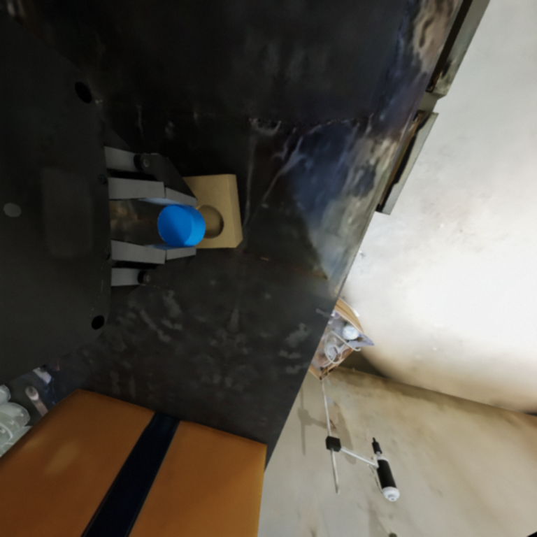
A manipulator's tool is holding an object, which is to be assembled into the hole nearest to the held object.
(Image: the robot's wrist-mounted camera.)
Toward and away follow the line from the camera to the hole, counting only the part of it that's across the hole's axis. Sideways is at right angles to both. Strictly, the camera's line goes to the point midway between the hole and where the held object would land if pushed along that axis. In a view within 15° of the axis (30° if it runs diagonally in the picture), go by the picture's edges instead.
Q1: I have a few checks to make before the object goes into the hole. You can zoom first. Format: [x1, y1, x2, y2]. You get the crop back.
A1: [140, 180, 240, 280]
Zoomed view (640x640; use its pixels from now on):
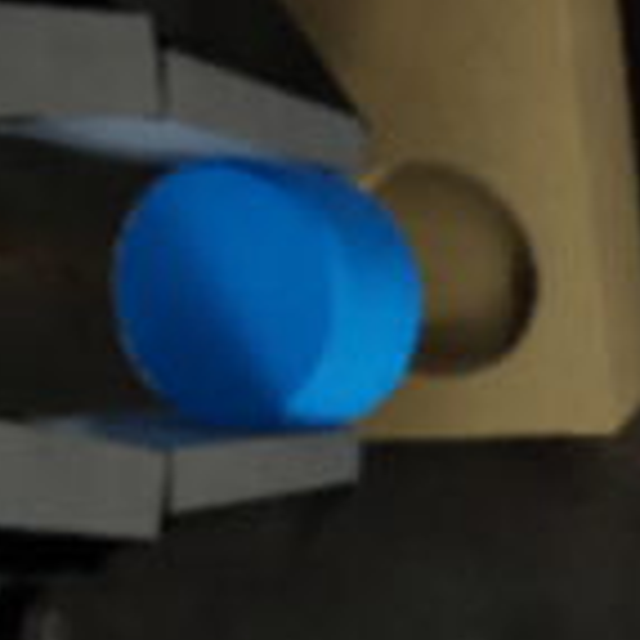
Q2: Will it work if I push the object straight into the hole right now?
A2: No. Tilt the object's tail end 15° toward the bottom of the picture, pivoting on its leading end. Shift the object 3.4 mm toward the bottom of the picture and 1.5 mm further from the camera. Then push it straight in.
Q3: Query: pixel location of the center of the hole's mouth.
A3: (431, 272)
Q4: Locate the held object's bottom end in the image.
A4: (306, 299)
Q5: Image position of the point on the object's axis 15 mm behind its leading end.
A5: (224, 295)
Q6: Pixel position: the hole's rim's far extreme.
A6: (342, 313)
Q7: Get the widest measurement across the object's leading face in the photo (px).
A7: 257 px
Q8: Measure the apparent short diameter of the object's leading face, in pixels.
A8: 221 px
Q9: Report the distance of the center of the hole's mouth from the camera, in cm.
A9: 20.9 cm
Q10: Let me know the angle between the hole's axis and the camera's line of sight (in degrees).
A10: 24°
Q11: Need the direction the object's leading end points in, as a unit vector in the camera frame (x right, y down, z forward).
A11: [0.22, -0.16, 0.96]
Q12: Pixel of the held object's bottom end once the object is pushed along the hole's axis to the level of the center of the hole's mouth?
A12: (428, 246)
